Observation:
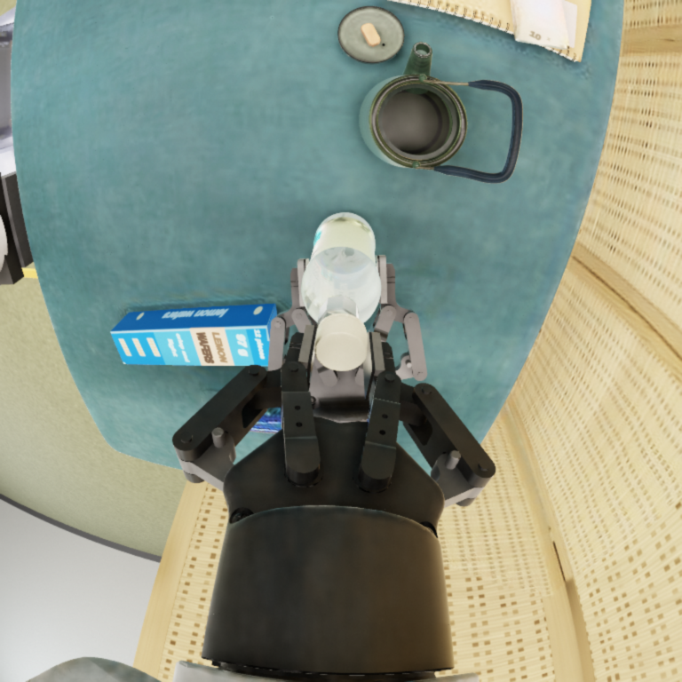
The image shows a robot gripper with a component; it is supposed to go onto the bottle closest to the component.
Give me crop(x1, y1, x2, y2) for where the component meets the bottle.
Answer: crop(290, 280, 390, 380)
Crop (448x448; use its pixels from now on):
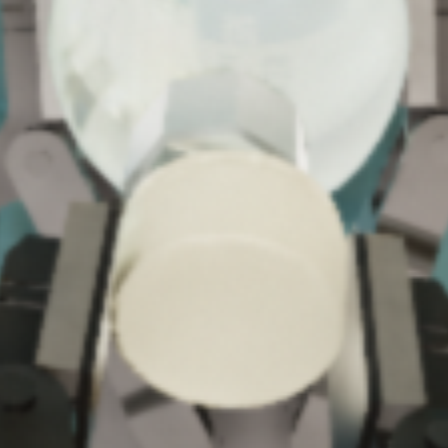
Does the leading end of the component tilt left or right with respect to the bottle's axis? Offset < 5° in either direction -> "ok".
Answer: ok
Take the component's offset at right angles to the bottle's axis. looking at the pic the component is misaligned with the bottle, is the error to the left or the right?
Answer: to the right
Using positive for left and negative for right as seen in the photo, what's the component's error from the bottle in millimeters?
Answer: -2 mm
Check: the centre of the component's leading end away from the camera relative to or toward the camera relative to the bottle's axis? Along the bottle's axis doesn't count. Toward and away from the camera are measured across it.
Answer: Away
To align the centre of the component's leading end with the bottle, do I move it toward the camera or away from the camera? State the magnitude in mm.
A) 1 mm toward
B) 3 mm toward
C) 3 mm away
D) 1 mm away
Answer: B
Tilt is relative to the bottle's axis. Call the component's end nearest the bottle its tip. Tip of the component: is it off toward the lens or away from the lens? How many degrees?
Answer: Toward the lens, 5.4°
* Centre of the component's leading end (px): [232, 236]
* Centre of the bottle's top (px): [215, 203]
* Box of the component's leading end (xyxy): [122, 147, 342, 317]
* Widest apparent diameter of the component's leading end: 221 px
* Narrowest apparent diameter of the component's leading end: 169 px
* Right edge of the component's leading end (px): [342, 243]
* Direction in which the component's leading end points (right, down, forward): [0.04, -0.65, 0.76]
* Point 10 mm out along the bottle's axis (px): [212, 244]
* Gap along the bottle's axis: 3 mm
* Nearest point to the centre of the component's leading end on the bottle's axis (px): [214, 213]
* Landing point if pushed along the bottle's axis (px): [232, 226]
